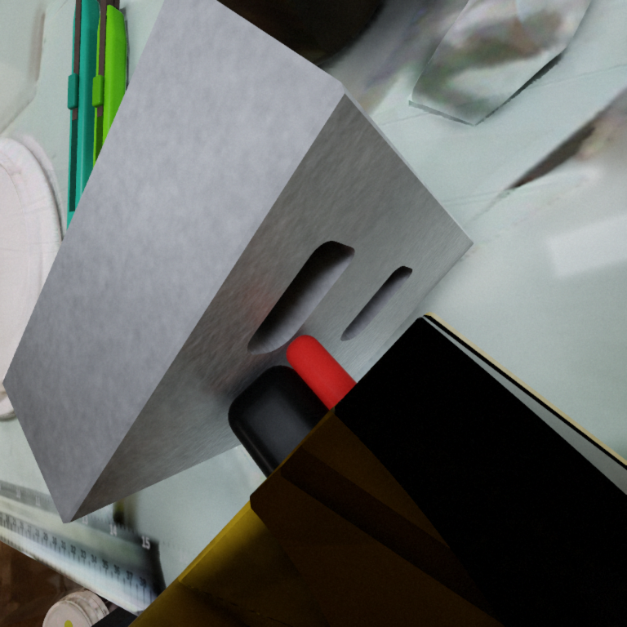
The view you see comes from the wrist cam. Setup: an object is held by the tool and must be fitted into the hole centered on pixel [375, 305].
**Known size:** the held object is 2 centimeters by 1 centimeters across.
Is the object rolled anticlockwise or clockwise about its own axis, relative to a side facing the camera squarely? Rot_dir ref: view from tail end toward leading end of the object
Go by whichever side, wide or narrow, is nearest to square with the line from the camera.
anticlockwise

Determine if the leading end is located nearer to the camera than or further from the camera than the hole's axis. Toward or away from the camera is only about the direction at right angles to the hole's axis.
nearer

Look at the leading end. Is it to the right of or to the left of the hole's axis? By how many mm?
left, 23.3 mm

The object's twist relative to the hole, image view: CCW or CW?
CW

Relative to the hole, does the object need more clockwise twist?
No.

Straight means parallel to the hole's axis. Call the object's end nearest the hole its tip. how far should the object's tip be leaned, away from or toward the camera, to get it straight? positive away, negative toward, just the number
+2°

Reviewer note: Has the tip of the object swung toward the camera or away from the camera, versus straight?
The tip has swung 2° toward the camera.
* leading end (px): (268, 371)
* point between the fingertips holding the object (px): (337, 478)
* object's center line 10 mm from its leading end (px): (306, 416)
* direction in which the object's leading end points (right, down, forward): [-0.65, -0.68, 0.35]
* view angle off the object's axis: 72 degrees

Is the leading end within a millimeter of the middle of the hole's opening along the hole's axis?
yes
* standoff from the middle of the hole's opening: 0.5 mm
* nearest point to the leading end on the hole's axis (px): (377, 307)
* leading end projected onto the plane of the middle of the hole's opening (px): (266, 368)
